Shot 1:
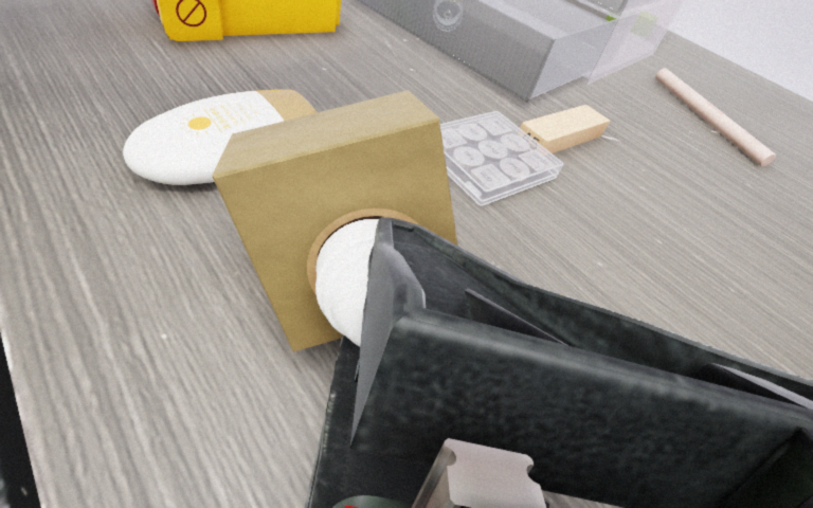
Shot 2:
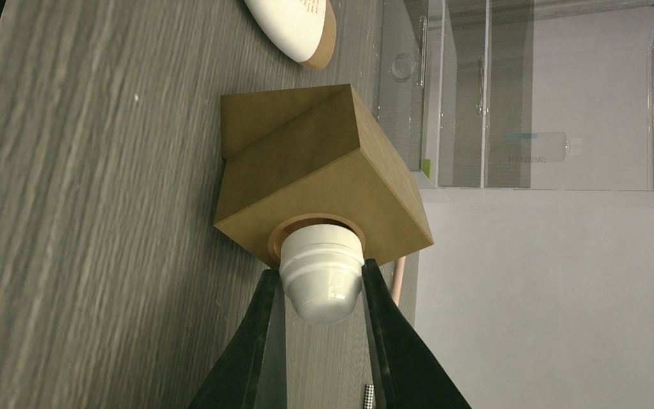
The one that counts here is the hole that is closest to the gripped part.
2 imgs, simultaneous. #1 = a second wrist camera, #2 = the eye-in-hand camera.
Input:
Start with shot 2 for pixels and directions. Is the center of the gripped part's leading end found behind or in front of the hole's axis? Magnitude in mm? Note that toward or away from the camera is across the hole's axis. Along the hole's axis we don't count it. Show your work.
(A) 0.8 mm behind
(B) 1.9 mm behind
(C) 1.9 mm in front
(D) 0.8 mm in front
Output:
Shot 2: leading end at (321, 250), hole at (316, 246)
Shot 1: leading end at (369, 266), hole at (372, 266)
Let g be the gap along the axis, d the offset away from shot 2's camera, and s the offset to the right in shot 2
s ≈ 1.8 mm
In shot 2 it looks 1.5 mm out along the axis: 0.78 g + 0.62 d = 1.5
In shot 1 it looks -0.7 mm across the axis (right is positive): 0.85 d + 0.53 s = -0.7
Solving: g = 3.5 mm, d = -1.9 mm
Answer: C
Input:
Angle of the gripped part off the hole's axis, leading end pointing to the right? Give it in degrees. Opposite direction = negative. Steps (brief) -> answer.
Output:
Leading end at (321, 250)
30 mm back along its center line: (325, 314)
If it were straight, that would be at (324, 314)
The difference has a component of 1.1 px to the right
At about 2.7 px/mm, that's 1.1 / 2.7 = 0.4 mm
Its rear end leans asin(0.4 / 30) = 1° that way, so its leading end points to the left
Answer: -1
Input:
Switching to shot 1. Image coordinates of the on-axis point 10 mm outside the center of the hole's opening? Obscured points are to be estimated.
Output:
(376, 283)
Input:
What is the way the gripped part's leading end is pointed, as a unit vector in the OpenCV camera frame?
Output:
[-0.22, -0.49, 0.84]
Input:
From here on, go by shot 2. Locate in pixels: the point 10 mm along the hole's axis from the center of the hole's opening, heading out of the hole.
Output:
(317, 265)
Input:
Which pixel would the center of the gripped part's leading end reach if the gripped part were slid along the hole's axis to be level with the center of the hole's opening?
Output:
(321, 243)
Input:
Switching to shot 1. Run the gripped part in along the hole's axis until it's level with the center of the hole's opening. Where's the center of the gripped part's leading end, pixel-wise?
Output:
(368, 260)
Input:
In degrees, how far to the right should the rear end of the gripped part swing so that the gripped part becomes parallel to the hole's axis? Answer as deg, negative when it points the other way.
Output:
-1
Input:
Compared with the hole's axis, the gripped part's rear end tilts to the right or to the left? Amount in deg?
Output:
right, 1°
